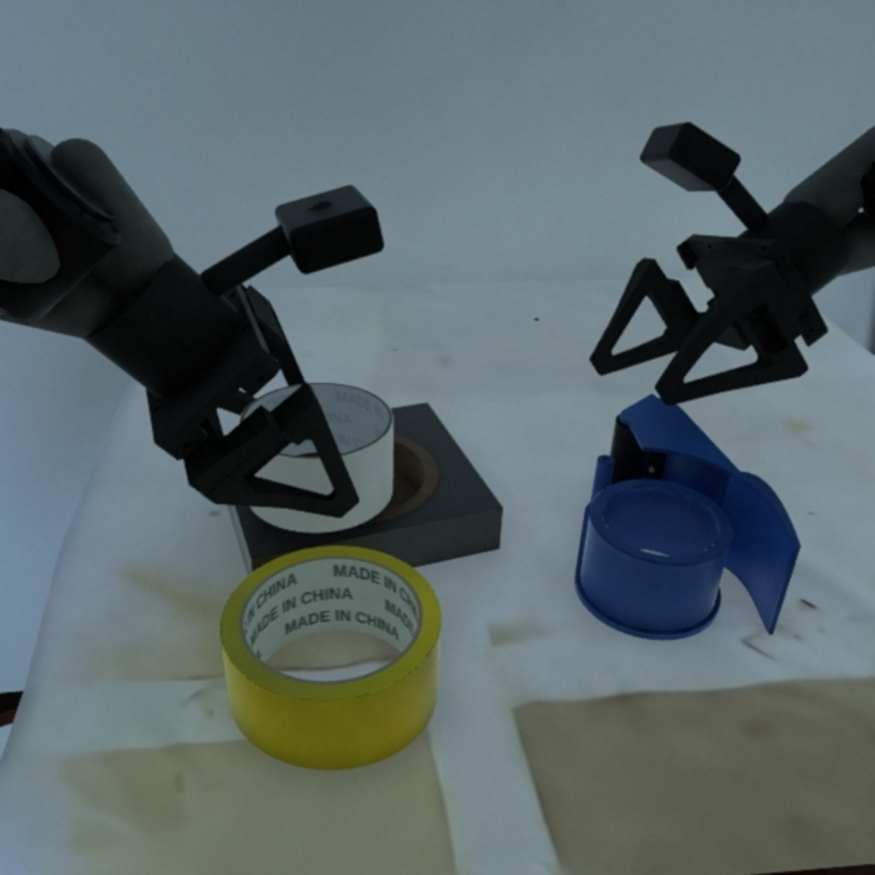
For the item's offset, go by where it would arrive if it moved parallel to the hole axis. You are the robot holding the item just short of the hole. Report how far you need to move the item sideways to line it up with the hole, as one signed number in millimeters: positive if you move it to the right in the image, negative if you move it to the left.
+19 mm

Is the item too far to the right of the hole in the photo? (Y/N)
N

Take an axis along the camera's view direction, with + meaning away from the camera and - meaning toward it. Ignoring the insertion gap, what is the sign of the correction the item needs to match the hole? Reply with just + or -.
+

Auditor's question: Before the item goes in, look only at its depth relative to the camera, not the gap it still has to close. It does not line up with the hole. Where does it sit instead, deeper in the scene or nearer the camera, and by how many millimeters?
Nearer the camera, 19 mm
